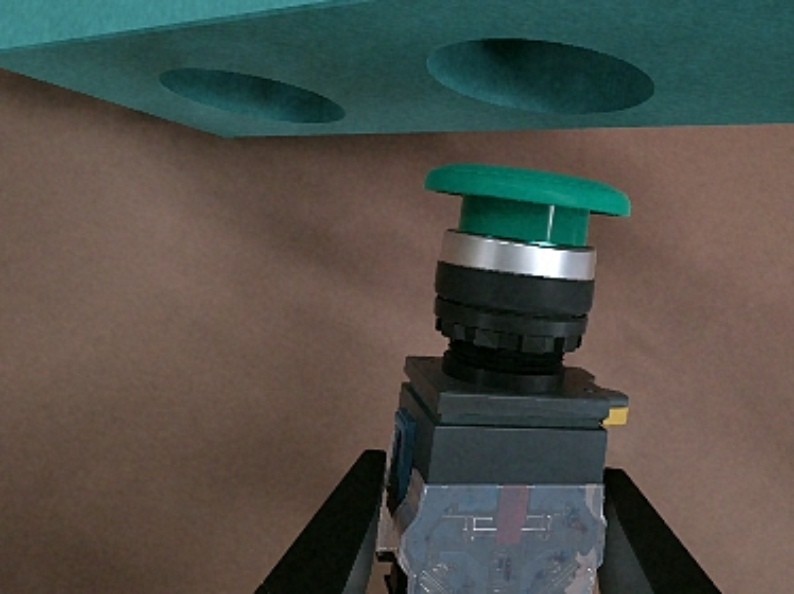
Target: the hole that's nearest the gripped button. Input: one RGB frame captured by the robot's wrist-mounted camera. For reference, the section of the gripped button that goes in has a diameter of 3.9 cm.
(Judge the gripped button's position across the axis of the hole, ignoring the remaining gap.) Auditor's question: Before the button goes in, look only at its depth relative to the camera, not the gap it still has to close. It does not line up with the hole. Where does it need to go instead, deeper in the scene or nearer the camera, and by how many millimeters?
Nearer the camera, 11 mm

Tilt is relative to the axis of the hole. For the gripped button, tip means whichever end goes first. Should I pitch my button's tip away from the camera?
Yes.
